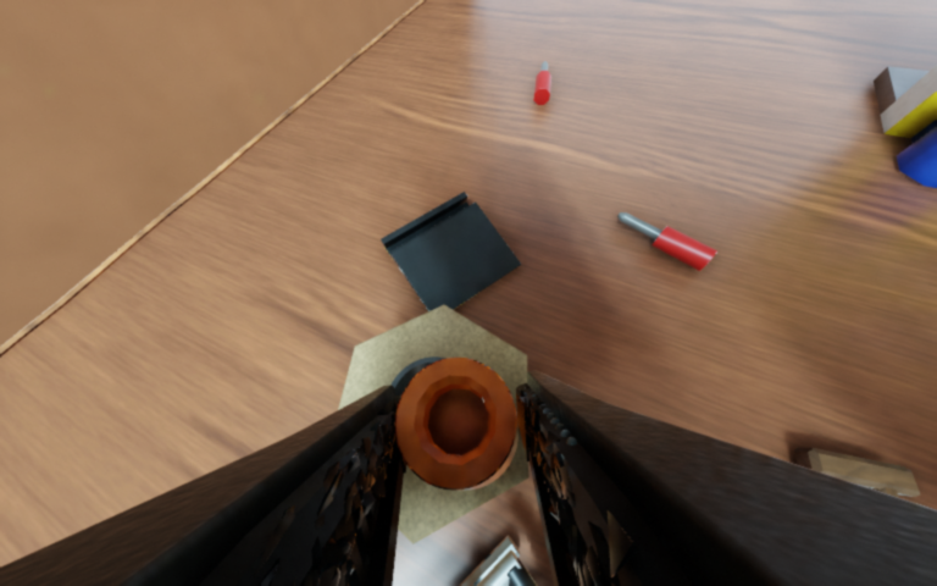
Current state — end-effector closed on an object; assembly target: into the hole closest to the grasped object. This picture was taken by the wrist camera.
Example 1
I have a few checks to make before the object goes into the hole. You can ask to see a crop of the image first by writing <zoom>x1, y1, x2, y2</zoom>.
<zoom>340, 306, 620, 586</zoom>
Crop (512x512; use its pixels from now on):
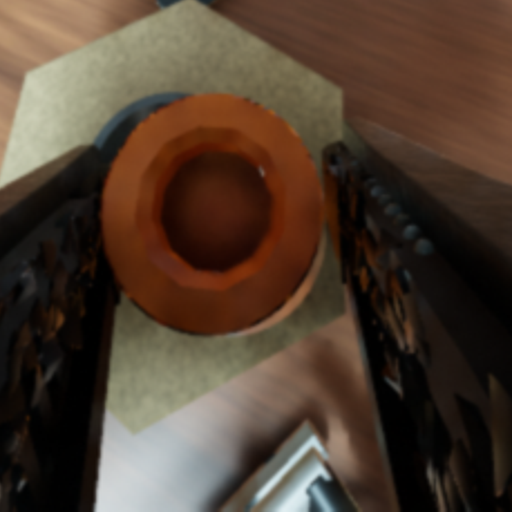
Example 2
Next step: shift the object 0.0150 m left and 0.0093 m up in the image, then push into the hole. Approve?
Yes. It's already straight, so go ahead.
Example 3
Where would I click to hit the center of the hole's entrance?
(166, 177)
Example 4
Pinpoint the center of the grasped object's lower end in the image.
(230, 221)
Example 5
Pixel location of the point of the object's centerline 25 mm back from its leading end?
(213, 205)
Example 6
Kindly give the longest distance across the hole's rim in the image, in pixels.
165 px
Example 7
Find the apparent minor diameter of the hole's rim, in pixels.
149 px
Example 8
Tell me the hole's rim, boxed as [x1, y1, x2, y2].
[91, 101, 242, 264]
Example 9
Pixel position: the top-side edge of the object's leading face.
(230, 125)
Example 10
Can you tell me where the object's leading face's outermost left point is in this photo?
(136, 222)
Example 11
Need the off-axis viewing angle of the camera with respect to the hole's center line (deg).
14°
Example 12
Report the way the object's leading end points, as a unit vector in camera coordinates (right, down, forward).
[0.07, 0.48, 0.88]
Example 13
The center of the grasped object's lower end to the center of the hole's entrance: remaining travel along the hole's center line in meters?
Hard to tell when looking along the axis: roughly 0.0160 to 0.0290 m. A side view would help.
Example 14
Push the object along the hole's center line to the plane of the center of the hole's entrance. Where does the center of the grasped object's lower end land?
(240, 228)
